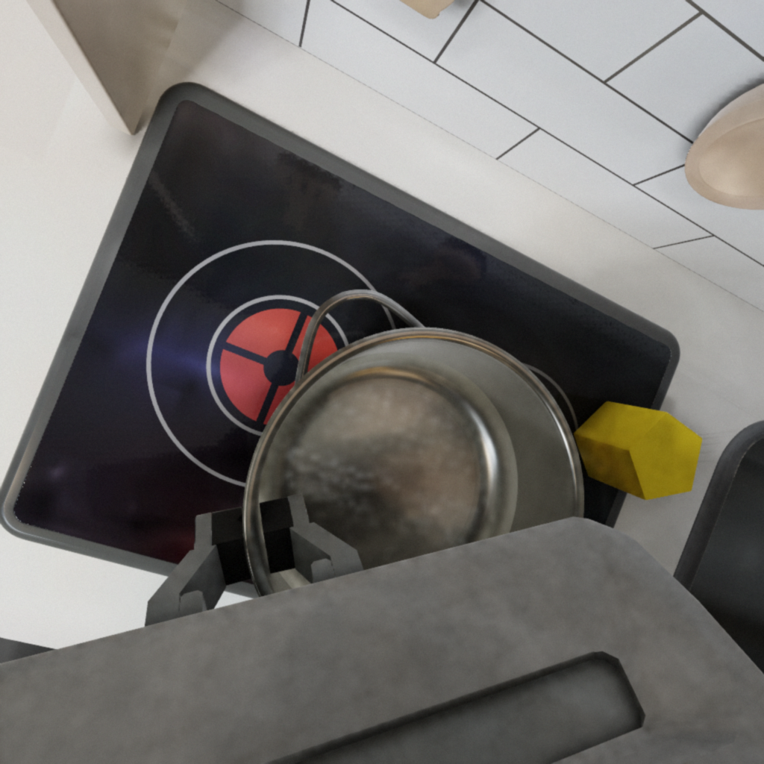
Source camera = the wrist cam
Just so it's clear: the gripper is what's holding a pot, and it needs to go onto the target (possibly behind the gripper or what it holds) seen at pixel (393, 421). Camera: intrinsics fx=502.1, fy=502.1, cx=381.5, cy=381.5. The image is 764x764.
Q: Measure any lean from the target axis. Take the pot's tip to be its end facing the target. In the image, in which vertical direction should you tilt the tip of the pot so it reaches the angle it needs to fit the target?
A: Up
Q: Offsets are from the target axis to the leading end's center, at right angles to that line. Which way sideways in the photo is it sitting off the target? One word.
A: left
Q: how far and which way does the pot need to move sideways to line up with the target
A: 6.3 mm right
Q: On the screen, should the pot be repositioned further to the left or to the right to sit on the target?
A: It should be repositioned further to the right.
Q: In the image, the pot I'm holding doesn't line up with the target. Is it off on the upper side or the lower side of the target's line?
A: lower
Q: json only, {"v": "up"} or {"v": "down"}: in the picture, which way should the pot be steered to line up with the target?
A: {"v": "up"}
